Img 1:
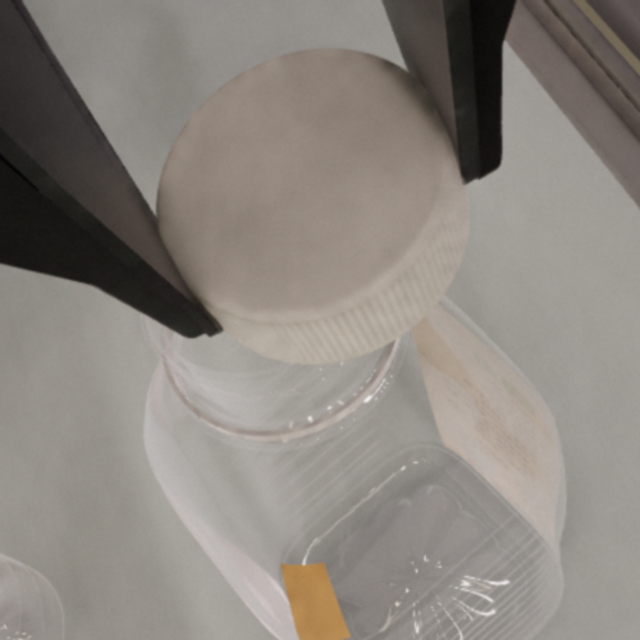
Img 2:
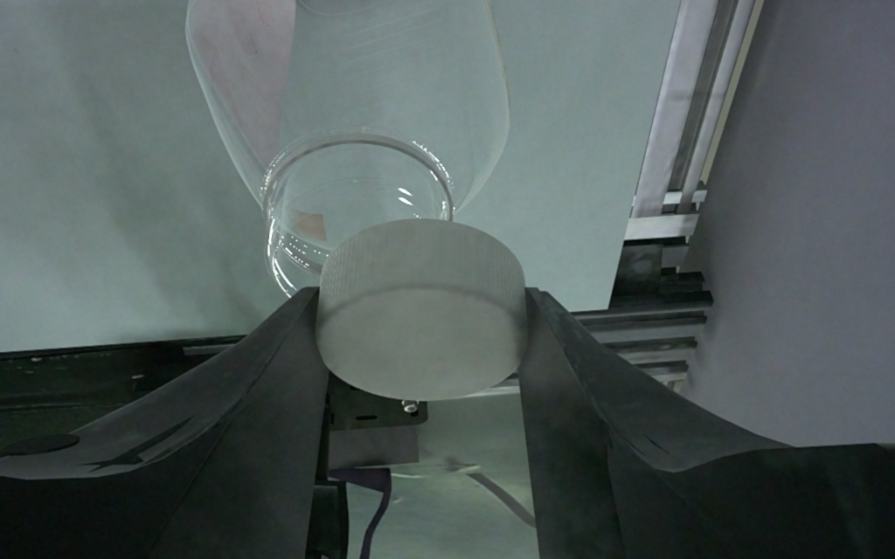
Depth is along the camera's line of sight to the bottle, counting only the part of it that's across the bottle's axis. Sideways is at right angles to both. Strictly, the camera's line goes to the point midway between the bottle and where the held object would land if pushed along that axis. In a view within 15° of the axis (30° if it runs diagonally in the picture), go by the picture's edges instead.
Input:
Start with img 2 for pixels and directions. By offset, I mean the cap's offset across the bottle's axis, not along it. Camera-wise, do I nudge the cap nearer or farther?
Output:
nearer
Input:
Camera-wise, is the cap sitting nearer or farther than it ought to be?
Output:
farther
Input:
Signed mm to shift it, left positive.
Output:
13.2 mm
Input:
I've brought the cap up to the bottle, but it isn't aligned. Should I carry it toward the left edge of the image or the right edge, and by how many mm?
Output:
The left edge, 13.2 mm
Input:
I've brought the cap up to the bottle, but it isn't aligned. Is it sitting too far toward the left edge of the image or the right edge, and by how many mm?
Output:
The right edge, 13.2 mm
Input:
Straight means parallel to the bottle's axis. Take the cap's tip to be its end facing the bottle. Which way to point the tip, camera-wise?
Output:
Away from the camera.
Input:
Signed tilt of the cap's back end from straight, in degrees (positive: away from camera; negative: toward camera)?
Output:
+5°
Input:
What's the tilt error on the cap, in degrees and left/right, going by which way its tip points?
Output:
4° right
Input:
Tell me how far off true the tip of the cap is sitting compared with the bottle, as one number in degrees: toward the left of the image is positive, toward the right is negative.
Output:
-4°
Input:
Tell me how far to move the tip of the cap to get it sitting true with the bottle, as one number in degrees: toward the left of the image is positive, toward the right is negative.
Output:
4°
